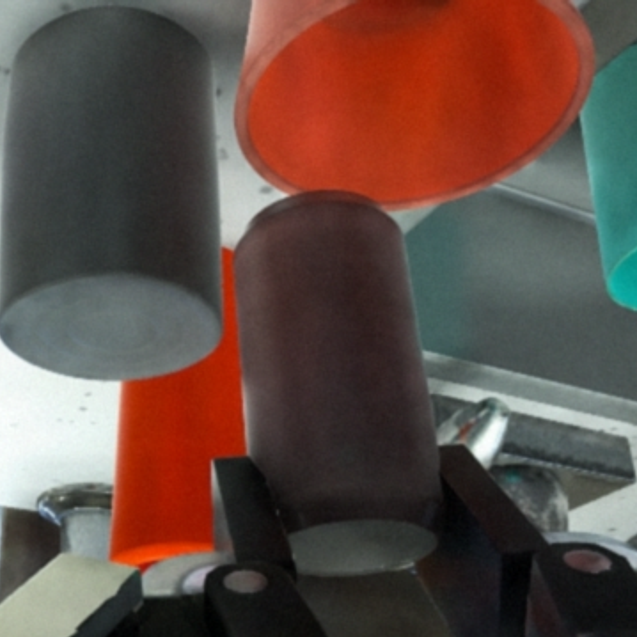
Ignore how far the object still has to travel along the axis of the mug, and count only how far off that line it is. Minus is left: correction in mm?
17 mm
